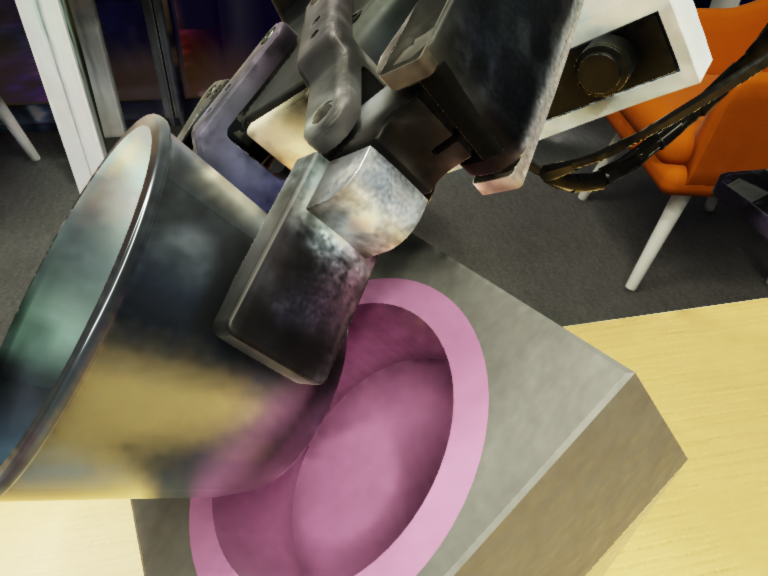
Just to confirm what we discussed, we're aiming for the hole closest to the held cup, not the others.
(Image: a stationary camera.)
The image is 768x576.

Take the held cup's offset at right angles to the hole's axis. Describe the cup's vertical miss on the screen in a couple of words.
Too far up

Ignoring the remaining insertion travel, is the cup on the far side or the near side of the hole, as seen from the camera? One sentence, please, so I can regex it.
It is on the far side.

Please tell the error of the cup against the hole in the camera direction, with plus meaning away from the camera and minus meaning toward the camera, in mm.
+14 mm

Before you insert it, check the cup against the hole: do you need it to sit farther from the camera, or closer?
Closer

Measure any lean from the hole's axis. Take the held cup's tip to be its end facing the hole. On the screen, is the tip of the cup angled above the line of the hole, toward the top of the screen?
Yes

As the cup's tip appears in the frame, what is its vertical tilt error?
Tip tilted up

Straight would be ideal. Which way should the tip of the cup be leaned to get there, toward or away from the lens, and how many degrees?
Away from the lens, 6°

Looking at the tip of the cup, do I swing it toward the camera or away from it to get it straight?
Away
